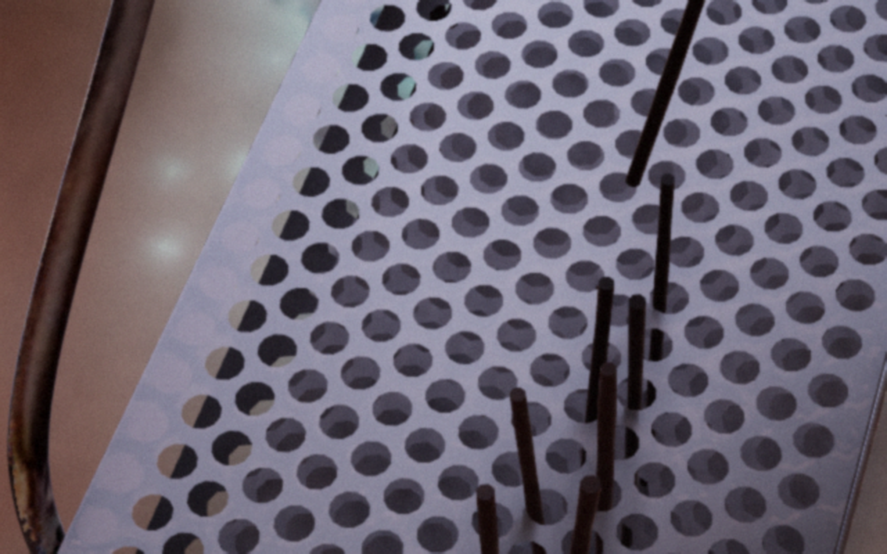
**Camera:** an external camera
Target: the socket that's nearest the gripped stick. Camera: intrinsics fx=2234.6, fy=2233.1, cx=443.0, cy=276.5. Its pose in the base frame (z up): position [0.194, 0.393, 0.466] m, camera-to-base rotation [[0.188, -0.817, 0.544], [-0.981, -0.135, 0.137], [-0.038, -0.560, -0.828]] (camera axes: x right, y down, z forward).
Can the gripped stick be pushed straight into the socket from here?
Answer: Not yet. Swing the gripped stick's back end 11° to the left and 5° toward the viewer, pivoting on its bottom. Then push it straight in.
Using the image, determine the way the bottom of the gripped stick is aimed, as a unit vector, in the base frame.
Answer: [-0.10, 0.18, -0.98]
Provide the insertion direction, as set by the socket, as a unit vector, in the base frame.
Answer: [0.00, 0.00, -1.00]
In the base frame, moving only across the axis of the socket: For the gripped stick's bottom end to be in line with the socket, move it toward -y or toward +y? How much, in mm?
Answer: +y, 1.4 mm
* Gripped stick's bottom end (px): x=632, y=181
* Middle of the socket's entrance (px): x=618, y=310
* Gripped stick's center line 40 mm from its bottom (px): x=684, y=35
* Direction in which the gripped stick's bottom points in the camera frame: [-0.16, 0.60, 0.78]
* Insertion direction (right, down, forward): [0.04, 0.56, 0.83]
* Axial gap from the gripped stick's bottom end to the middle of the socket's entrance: 43.6 mm
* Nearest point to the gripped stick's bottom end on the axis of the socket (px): x=624, y=183
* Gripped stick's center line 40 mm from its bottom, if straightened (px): x=640, y=44
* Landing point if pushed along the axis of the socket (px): x=625, y=308
